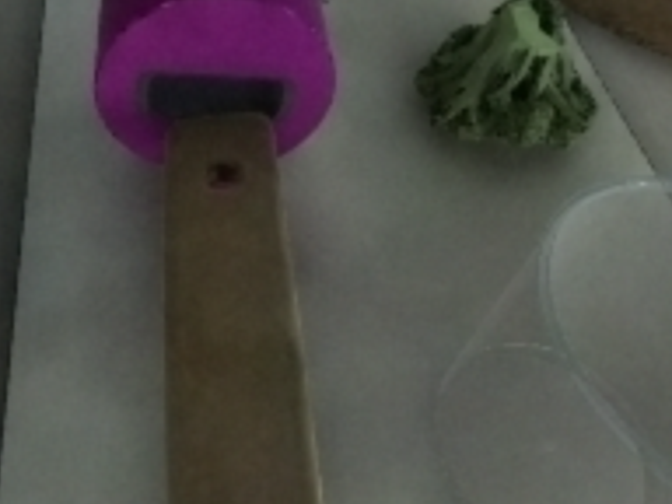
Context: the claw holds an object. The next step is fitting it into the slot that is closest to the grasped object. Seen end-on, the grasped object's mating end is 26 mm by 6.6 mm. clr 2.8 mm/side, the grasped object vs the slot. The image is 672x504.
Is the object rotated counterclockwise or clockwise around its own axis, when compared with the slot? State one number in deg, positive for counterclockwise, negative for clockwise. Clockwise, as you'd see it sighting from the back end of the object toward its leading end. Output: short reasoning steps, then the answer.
Across its leading end, its midline runs from (173, 125) to (263, 116)
Matched to the slot, that would run from (173, 118) to (263, 123)
So it's rolled about 13° counterclockwise
Answer: +13
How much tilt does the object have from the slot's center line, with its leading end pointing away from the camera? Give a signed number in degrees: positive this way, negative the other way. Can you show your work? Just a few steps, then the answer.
Leading end at (218, 120)
50 mm back along its center line: (229, 302)
If it were straight, that would be at (231, 304)
The difference has a component of 1.8 px closer to the camera
At about 2.45 px/mm, that's 1.8 / 2.45 = 0.7 mm
Its back end leans asin(0.7 / 50) = 1° that way, so its leading end points farther from the camera
Answer: +1
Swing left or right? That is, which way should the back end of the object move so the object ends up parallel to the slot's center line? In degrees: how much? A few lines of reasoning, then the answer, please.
Leading end at (218, 120)
50 mm back along its center line: (229, 302)
If it were straight, that would be at (231, 304)
The difference has a component of 1.6 px left
At about 5.07 px/mm, that's 1.6 / 5.07 = 0.3 mm
Its back end leans asin(0.3 / 50) = 0° that way
Answer: 0°
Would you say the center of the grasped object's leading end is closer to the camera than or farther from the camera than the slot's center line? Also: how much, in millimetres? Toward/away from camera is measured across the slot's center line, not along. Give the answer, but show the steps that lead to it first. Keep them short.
Leading end at (218, 120), slot at (215, 98)
Gap along the axis ≈ 0.1 mm
Pushed straight in, it lands at (218, 120)
Its miss has a component of 22.5 px farther from the camera
Scale that way ≈ 3.03 px/mm
Offset = 22.5 / 3.03 = 7.4 mm
Answer: Farther, 7.4 mm
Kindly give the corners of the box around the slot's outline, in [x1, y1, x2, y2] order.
[145, 74, 287, 120]
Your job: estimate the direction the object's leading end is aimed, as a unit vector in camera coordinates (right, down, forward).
[-0.03, -0.81, 0.59]
